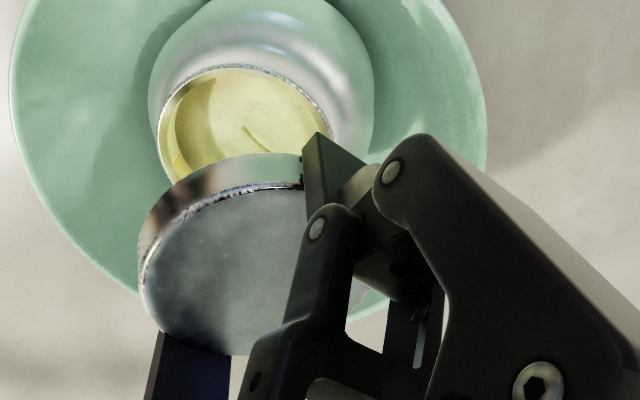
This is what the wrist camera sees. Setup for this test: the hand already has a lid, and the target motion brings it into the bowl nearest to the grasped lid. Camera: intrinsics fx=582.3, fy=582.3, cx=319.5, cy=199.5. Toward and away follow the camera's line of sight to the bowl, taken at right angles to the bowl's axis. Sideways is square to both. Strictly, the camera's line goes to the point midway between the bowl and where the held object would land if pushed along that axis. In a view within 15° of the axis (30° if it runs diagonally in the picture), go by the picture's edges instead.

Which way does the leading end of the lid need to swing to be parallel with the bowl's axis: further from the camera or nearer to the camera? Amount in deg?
0.4° further
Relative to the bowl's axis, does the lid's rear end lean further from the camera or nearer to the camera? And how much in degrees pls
0.4° further
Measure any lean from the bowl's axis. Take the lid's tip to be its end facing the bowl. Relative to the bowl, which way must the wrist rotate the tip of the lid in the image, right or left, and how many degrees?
Right, 21.3 degrees
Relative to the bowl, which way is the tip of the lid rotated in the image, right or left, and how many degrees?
Left, 21.3 degrees
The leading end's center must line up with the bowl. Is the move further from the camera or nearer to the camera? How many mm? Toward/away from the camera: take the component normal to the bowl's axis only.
5.5 mm nearer
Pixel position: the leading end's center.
(257, 246)
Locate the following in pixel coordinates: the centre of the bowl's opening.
(242, 159)
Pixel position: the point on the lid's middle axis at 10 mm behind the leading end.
(263, 272)
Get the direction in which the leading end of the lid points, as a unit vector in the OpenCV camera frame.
[-0.24, -0.62, 0.75]
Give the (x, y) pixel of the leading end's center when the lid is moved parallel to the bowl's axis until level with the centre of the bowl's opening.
(276, 188)
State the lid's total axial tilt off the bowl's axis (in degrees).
21.3
